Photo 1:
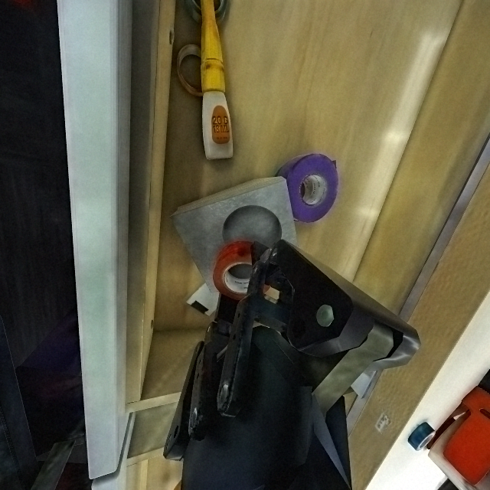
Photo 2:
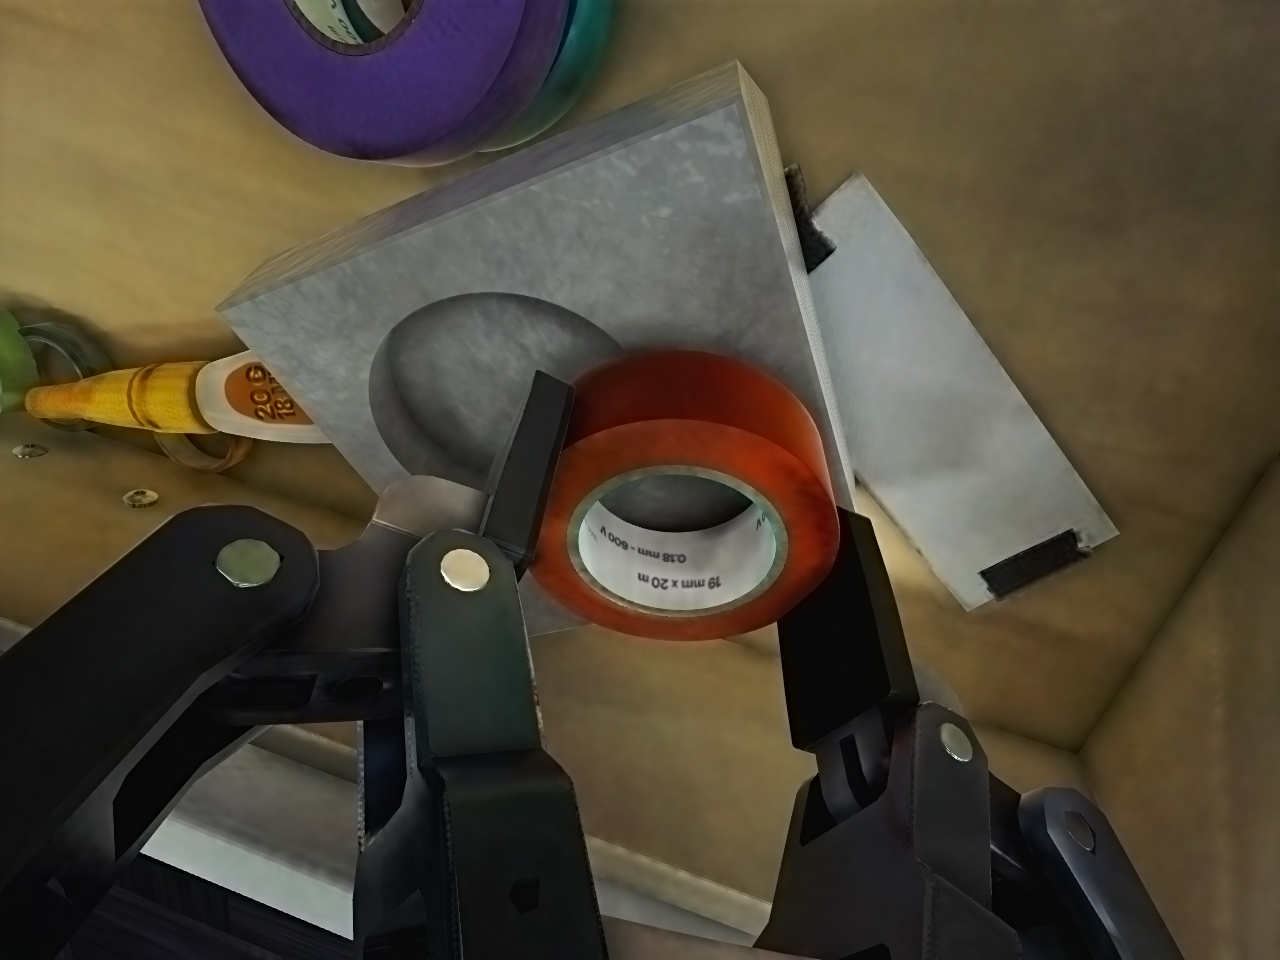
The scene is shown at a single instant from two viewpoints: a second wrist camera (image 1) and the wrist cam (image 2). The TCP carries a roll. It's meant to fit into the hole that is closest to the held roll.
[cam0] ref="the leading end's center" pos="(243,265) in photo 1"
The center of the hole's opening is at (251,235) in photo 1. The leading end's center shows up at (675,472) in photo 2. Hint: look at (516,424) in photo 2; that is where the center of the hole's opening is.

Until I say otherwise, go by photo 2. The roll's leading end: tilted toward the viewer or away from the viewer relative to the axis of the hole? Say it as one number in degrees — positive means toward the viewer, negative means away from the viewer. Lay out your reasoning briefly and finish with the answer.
If it were straight, the roll would be seen about 42° from end-on
It's seen about 42° from end-on
Its back end leans 42 - 42 = 0°
Answer: 0
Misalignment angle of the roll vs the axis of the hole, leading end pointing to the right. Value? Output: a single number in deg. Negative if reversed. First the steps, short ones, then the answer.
Leading end at (675,472)
10 mm back along its center line: (674,510)
If it were straight, that would be at (673,511)
The difference has a component of 0.8 px to the right
At about 5.79 px/mm, that's 0.8 / 5.79 = 0.1 mm
Its back end leans asin(0.1 / 10) = 1° that way, so its leading end points to the left
Answer: -1
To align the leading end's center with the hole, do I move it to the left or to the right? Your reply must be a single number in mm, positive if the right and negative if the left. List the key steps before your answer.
Leading end at (675,472), hole at (516,424)
Gap along the axis ≈ 5.1 mm
Pushed straight in, it lands at (676,453)
Its miss has a component of 162.3 px to the right
Scale that way ≈ 5.39 px/mm
Offset = 162.3 / 5.39 = 30.1 mm
Answer: -30.1
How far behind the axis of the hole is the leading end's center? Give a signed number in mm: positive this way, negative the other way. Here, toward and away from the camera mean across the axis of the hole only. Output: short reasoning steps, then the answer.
Photo 2: leading end at (675,472), hole at (516,424)
Photo 1: leading end at (243,265), hole at (251,235)
Let g be the gap along the axis, d the offset away from photo 2's camera, and s the offset to the right in photo 2
s ≈ 30.1 mm
In photo 2 it looks -0.7 mm out along the axis: 0.65 g + 0.75 d - 0.13 s = -0.7
In photo 1 it looks -9.8 mm across the axis (right is positive): -0.95 d - 0.32 s = -9.8
Solving: g = 4.7 mm, d = 0.2 mm
Answer: +0.2
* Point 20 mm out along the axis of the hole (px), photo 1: (252,245)
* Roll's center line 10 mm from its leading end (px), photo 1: (243,271)
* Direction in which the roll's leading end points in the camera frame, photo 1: [0.00, -0.49, 0.87]
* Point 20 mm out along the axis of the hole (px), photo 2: (492,500)
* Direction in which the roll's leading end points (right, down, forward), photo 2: [0.05, -0.67, 0.74]
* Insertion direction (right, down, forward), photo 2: [0.07, -0.68, 0.73]
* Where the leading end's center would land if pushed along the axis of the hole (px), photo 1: (243,262)
